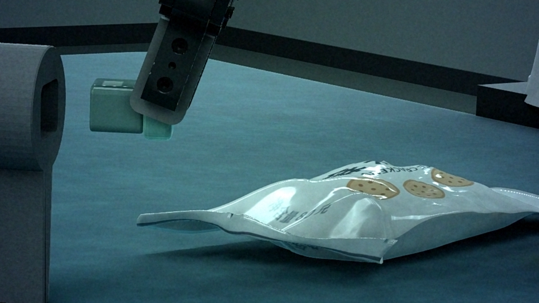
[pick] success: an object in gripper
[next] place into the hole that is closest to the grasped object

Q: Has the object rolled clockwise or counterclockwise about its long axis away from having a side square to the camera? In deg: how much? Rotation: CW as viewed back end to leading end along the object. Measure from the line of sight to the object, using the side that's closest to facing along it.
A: counterclockwise, 10 deg
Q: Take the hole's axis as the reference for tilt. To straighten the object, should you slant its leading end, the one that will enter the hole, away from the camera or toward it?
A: away
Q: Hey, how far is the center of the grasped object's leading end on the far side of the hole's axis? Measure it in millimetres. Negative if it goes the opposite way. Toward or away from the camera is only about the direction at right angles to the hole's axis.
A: 1
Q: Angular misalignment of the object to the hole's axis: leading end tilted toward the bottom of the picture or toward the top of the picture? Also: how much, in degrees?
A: down, 1 deg
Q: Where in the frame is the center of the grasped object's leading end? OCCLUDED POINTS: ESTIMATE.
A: (92, 104)
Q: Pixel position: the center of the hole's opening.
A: (49, 109)
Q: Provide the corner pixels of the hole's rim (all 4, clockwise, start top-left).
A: (41, 86), (58, 77), (57, 130), (40, 141)
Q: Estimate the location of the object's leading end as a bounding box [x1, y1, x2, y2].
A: [88, 76, 95, 133]
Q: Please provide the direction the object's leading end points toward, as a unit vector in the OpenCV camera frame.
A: [-1.00, -0.05, 0.01]
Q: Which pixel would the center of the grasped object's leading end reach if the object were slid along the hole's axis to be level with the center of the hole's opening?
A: (50, 101)
